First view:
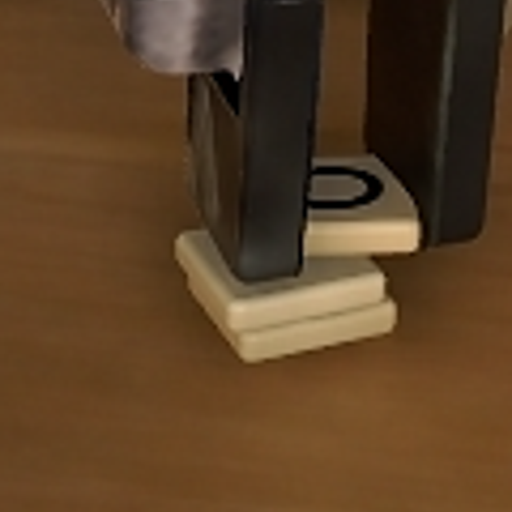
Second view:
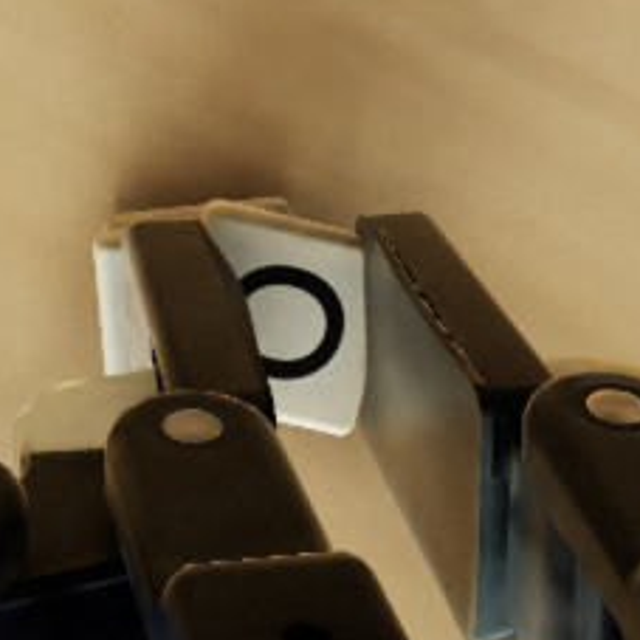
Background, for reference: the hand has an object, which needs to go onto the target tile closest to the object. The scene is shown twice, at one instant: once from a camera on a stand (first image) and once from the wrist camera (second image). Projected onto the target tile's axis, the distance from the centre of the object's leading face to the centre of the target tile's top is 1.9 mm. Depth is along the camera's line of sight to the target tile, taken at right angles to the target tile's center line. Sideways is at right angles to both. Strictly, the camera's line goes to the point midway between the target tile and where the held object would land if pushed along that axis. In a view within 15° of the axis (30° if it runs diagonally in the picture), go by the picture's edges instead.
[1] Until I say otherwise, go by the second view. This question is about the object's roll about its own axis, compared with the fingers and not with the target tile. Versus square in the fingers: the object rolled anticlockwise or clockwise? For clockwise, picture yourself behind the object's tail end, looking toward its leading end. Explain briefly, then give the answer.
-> Across its leading end, its midline runs from [249, 403] to [298, 216]
Square in the fingers, that would run from [276, 406] to [271, 213]
So it's rolled about 16° clockwise
Final answer: clockwise
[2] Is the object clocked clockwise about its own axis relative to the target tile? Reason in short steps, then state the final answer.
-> Across its leading end, its midline runs from [249, 403] to [298, 216]
Matched to the target tile, that would run from [282, 405] to [265, 213]
So it's rolled about 20° clockwise
Final answer: yes
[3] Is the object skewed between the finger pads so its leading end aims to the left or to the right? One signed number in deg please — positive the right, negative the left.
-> 0
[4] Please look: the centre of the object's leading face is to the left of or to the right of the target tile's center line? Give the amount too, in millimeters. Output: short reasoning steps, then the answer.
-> Leading end at [273, 310], target tile at [200, 326]
Gap along the axis ≈ 1.9 mm
Pushed straight on, it lands at [269, 303]
Its miss has a component of 70.7 px to the right
Scale that way ≈ 10.34 px/mm
Offset = 70.7 / 10.34 = 6.8 mm
Final answer: right, 6.8 mm
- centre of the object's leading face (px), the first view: [331, 220]
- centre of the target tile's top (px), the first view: [280, 251]
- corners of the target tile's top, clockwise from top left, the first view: [172, 228], [325, 201], [391, 274], [230, 306]
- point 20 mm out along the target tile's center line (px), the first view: [283, 91]
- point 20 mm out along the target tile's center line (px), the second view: [241, 403]
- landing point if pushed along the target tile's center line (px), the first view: [331, 235]
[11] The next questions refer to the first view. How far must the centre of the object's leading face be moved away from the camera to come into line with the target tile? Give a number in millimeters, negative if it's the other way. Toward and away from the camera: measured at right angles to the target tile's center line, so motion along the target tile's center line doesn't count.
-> -4.0
